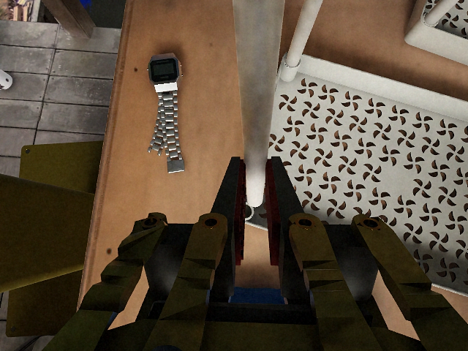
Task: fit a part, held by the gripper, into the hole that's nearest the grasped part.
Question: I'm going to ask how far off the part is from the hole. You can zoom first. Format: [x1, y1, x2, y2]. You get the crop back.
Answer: [190, 150, 290, 250]
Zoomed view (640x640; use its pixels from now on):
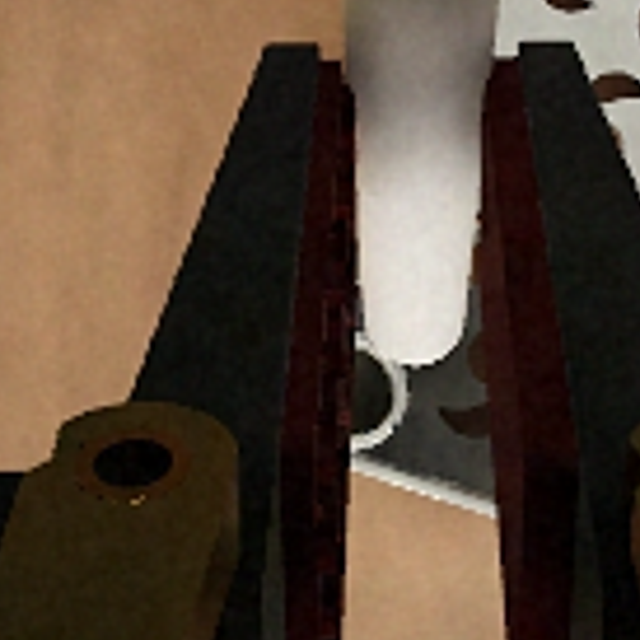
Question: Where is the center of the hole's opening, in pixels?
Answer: [348, 388]
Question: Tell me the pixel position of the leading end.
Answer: [414, 317]
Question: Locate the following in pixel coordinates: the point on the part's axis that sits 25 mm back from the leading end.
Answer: [415, 249]
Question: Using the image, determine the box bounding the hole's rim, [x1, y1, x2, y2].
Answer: [302, 342, 394, 435]
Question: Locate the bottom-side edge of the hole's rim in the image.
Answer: [348, 435]
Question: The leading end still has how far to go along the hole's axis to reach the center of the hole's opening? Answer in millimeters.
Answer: Hard to tell when looking along the axis: about 10 to 34 mm. A side view would help.
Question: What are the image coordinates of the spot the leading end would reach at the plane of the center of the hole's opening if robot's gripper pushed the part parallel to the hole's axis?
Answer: [402, 331]
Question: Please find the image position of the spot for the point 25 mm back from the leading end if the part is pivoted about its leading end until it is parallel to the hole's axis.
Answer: [431, 296]
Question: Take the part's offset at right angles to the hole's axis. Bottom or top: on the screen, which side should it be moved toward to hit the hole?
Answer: bottom
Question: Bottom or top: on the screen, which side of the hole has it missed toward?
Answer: top
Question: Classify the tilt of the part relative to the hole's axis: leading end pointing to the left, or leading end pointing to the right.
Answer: Right
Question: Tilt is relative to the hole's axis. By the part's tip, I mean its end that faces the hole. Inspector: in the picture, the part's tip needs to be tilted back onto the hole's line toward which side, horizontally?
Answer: Left
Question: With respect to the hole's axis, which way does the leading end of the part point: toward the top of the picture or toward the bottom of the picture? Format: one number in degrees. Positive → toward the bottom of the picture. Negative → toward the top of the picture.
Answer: 11.9
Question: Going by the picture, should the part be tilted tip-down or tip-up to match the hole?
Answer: tip-up
